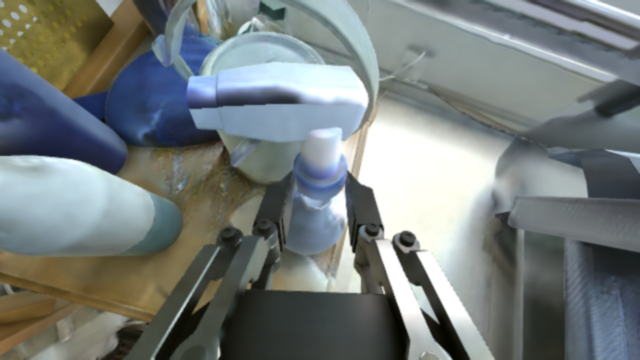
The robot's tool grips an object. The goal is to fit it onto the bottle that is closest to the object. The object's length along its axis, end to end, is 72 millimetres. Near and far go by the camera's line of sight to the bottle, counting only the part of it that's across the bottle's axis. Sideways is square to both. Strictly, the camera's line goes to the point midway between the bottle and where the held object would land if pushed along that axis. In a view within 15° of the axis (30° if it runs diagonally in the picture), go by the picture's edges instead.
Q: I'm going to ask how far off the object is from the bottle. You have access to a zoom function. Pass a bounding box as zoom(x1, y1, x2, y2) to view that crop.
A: zoom(230, 50, 420, 240)
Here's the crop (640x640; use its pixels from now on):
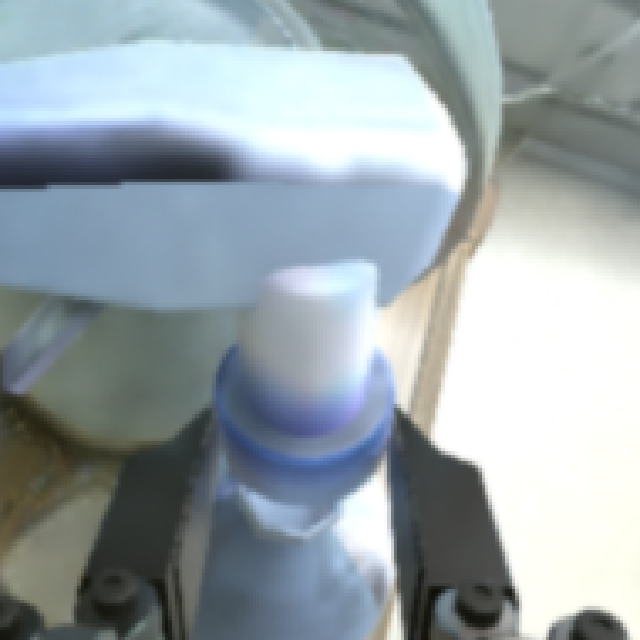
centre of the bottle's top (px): (295, 482)
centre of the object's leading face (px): (304, 431)
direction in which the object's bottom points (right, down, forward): [-0.01, 0.52, 0.86]
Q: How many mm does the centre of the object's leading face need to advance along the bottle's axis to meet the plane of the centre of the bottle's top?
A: Hard to tell at this size: about 23 to 42 mm. A closer look would help.
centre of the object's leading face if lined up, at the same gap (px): (317, 433)
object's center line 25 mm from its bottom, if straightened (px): (324, 381)
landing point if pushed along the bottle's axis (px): (284, 481)
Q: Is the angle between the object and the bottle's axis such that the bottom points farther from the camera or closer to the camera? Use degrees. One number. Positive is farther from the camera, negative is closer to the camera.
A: -9
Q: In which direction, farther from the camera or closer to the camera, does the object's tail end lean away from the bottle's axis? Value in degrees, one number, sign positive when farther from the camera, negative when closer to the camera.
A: 9
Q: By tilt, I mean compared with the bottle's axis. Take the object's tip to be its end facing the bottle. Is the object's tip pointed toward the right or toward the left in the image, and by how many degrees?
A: Toward the right, 11°
